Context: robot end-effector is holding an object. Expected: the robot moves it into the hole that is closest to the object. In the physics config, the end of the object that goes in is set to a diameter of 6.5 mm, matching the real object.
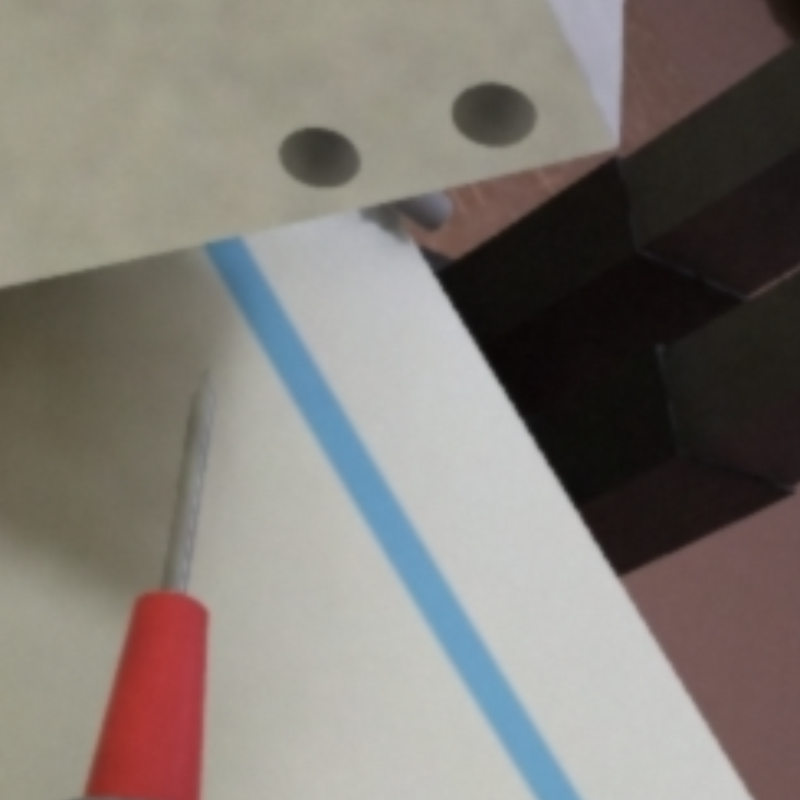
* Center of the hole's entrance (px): (319, 158)
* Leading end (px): (208, 365)
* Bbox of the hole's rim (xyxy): [279, 127, 360, 188]
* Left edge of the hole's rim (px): (279, 148)
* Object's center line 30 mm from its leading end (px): (155, 702)
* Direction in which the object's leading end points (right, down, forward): [0.09, -0.69, 0.72]
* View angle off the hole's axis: 44.1°
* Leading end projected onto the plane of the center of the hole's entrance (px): (262, 161)
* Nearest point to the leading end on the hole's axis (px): (272, 364)
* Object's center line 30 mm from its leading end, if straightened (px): (125, 682)

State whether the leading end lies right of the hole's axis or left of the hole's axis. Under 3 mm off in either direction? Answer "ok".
Left

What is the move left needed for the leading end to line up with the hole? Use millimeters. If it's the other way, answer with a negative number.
-5

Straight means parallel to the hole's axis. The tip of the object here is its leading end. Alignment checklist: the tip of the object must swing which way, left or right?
right

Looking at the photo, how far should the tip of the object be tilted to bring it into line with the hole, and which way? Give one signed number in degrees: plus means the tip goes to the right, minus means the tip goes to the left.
4.6°

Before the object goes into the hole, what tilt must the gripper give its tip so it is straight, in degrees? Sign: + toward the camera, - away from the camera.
-4.5°

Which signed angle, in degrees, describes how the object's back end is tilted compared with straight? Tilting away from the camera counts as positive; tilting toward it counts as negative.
+4.5°

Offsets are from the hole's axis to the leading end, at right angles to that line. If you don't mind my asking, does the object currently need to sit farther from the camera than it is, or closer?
closer
